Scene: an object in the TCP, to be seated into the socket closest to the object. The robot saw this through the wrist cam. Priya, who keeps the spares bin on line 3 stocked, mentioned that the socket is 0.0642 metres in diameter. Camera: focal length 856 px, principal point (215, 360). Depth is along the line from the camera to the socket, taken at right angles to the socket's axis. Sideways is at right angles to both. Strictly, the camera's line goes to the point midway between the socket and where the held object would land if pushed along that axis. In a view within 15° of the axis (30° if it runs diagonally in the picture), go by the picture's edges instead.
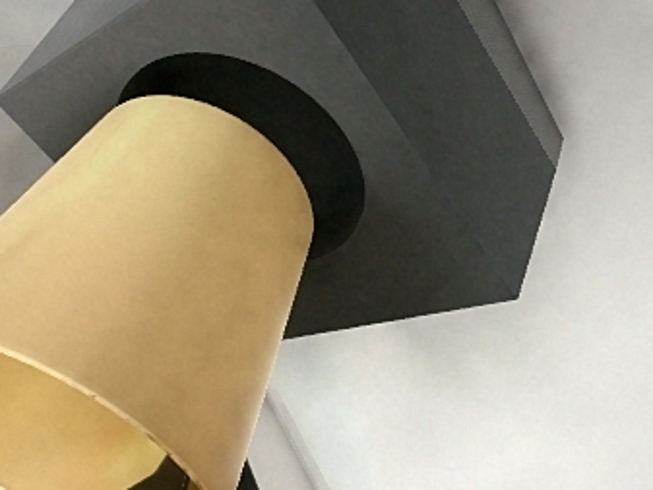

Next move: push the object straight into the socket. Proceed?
No. Shift the object 4.0 mm right and 5.0 mm towards the camera. Then guide it straight in.
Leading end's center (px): (203, 191)
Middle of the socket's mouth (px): (235, 169)
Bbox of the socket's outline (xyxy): [115, 52, 364, 263]
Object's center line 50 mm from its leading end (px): (106, 351)
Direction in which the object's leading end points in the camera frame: [0.40, -0.77, 0.49]
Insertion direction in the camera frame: [0.39, -0.78, 0.49]
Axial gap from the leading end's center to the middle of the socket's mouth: 6.9 mm
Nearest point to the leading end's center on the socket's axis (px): (224, 189)
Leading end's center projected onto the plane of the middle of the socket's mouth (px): (214, 172)
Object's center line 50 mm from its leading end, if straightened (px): (108, 353)
